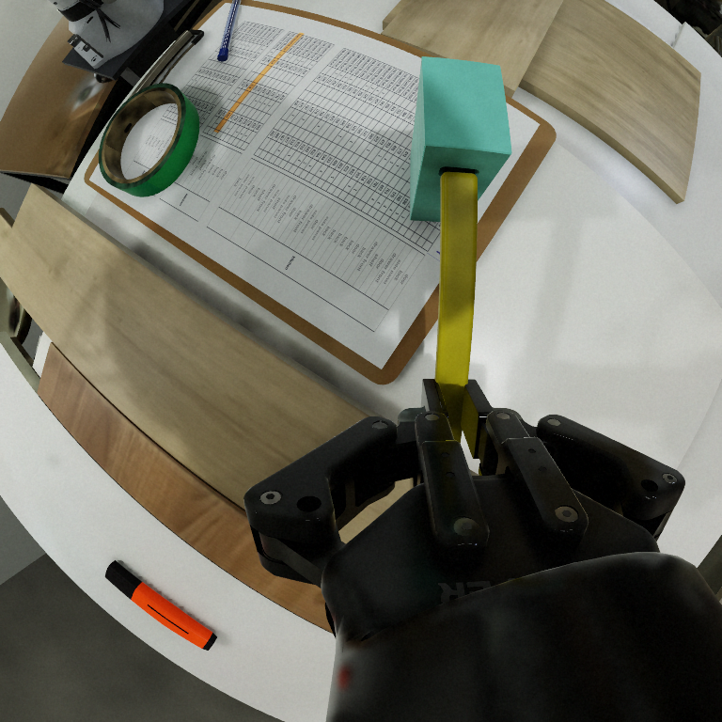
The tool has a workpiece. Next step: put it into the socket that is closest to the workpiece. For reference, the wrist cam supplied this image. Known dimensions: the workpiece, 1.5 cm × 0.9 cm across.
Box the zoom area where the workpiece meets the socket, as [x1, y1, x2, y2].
[390, 120, 560, 290]
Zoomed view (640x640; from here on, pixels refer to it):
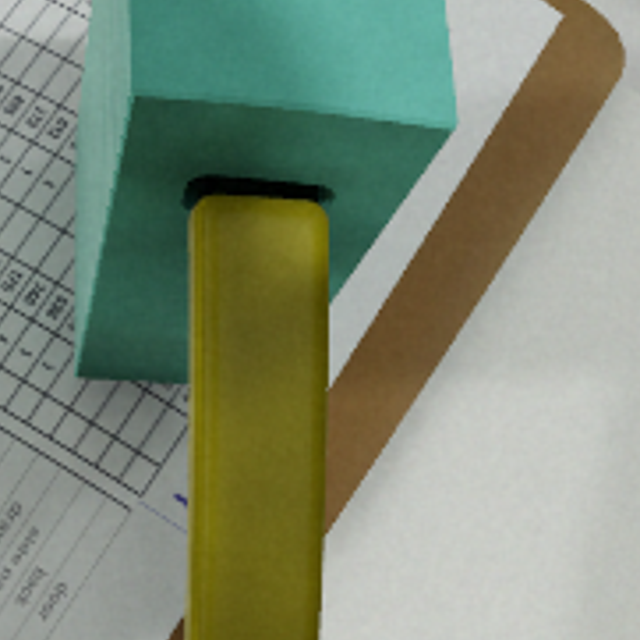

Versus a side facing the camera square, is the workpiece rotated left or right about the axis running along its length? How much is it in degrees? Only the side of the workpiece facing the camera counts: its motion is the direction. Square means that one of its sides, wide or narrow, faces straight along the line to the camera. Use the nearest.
10 degrees right

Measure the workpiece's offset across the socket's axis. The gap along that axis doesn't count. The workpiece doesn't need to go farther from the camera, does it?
Yes, it does.

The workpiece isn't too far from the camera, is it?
No, it isn't.

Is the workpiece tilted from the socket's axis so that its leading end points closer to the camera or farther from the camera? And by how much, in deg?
14 degrees closer
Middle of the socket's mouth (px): x=257, y=199
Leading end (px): x=257, y=200
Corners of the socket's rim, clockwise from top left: x=190, y=173, x=341, y=187, x=319, y=224, x=177, y=211
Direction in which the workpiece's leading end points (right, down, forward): [-0.01, -0.94, -0.34]
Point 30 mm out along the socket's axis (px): x=262, y=451
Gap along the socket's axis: 1.2 mm
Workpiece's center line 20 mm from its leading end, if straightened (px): x=261, y=368
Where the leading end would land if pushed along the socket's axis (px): x=257, y=191
